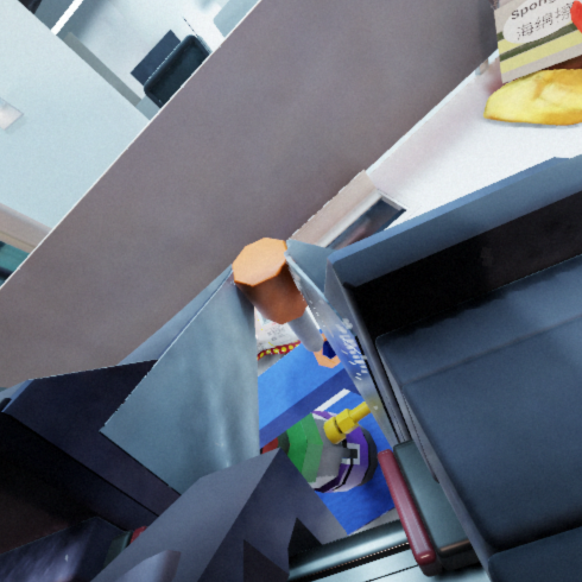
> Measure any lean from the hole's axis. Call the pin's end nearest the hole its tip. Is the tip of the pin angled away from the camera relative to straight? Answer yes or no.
yes
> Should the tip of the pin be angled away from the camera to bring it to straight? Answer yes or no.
no
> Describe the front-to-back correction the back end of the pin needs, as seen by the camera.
Leaning away from the camera
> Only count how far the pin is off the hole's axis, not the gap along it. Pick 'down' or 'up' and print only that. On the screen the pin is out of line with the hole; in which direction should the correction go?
up
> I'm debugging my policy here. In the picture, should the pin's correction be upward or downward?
Upward
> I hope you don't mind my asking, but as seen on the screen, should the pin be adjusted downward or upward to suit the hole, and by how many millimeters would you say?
Upward, 3 mm
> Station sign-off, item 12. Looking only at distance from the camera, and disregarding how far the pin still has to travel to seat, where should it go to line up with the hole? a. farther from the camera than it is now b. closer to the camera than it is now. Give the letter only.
a
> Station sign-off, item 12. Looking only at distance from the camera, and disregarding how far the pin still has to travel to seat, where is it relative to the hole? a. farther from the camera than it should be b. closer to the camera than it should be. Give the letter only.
b
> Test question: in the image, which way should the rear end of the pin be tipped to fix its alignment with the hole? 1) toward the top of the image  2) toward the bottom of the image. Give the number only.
2
